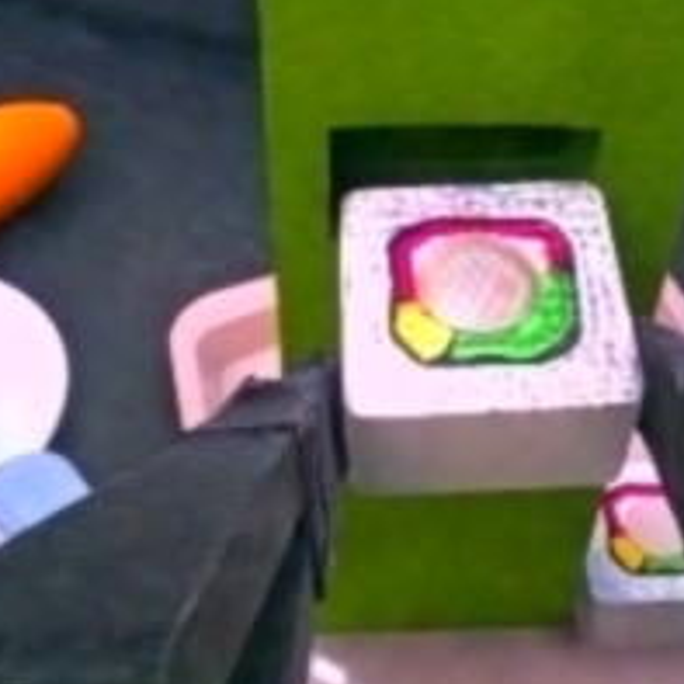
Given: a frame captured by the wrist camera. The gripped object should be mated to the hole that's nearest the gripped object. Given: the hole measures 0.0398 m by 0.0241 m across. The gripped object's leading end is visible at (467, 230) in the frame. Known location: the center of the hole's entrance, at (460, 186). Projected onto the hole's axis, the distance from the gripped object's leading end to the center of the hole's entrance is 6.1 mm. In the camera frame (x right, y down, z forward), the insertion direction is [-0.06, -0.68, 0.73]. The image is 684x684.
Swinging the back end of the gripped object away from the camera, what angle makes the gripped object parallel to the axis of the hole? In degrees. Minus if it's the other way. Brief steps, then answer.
If it were straight, the gripped object would be seen about 45° from end-on
It's seen about 49° from end-on
Its back end leans 49 - 45 = 4° away from the camera, so its leading end points toward the camera
=> -4
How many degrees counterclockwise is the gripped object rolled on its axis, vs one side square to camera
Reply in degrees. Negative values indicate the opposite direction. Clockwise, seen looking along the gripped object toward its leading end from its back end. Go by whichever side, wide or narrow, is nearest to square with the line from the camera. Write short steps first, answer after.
Across its leading end, its midline runs from (346, 234) to (587, 225)
Square to the camera, that would run from (347, 243) to (588, 216)
So it's rolled about 7° clockwise
=> -7
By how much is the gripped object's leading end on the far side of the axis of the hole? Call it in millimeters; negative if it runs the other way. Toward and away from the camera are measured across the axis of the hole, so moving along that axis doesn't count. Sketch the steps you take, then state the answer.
Leading end at (467, 230), hole at (460, 186)
Gap along the axis ≈ 6.1 mm
Pushed straight in, it lands at (463, 202)
Its miss has a component of 15.8 px away from the camera
Scale that way ≈ 4.84 px/mm
Offset = 15.8 / 4.84 = 3.3 mm
=> 3.3
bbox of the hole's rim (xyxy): [327, 124, 603, 244]
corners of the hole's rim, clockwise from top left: (327, 124), (603, 124), (579, 242), (328, 244)
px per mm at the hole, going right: 6.6
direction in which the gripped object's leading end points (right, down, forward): [-0.06, -0.74, 0.67]
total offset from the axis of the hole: 3.3 mm
